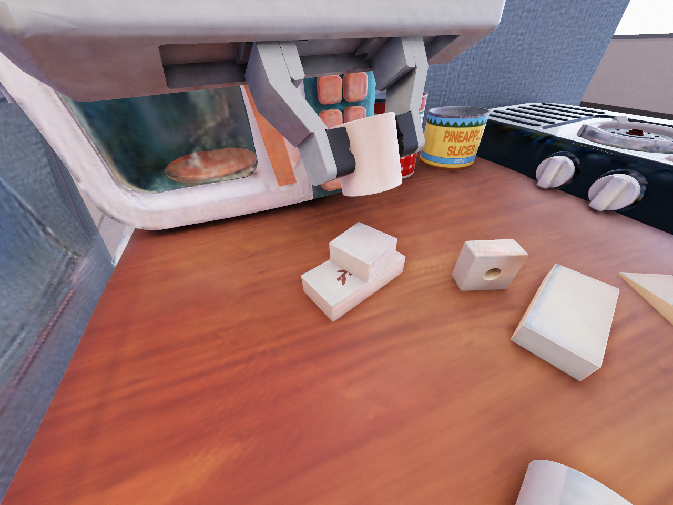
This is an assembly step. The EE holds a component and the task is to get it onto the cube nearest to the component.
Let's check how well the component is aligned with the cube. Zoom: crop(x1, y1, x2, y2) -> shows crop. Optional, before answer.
crop(220, 40, 500, 320)
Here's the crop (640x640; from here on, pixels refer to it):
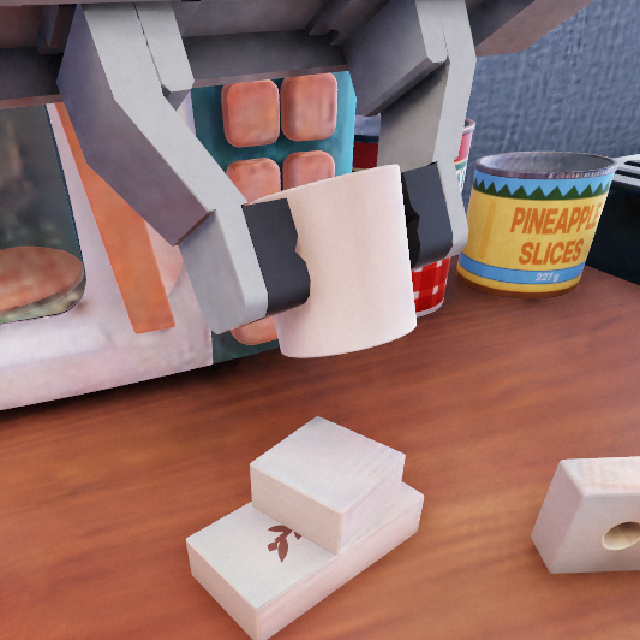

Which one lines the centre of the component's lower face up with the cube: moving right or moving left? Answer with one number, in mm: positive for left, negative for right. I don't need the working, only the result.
3

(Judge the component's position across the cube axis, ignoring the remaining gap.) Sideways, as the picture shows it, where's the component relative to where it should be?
Too far right

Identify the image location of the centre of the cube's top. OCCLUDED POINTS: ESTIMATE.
(327, 458)

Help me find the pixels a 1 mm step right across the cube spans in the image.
3.8

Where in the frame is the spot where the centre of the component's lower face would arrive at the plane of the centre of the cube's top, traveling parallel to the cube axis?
(338, 468)

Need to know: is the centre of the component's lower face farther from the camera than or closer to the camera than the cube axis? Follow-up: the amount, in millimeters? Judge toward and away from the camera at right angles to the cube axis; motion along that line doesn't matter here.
Closer, 4 mm

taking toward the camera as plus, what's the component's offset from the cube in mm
+4 mm

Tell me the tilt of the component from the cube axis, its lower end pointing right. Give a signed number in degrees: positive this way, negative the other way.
13

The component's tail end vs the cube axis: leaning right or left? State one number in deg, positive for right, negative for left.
-13

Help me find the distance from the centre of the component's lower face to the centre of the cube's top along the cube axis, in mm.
36 mm

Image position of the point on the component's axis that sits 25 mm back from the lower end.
(326, 211)

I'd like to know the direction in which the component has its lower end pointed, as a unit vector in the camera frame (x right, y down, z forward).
[0.22, 0.89, 0.40]

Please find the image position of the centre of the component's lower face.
(347, 338)

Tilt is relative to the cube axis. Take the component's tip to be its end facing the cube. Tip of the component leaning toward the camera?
Yes

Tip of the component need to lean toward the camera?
No
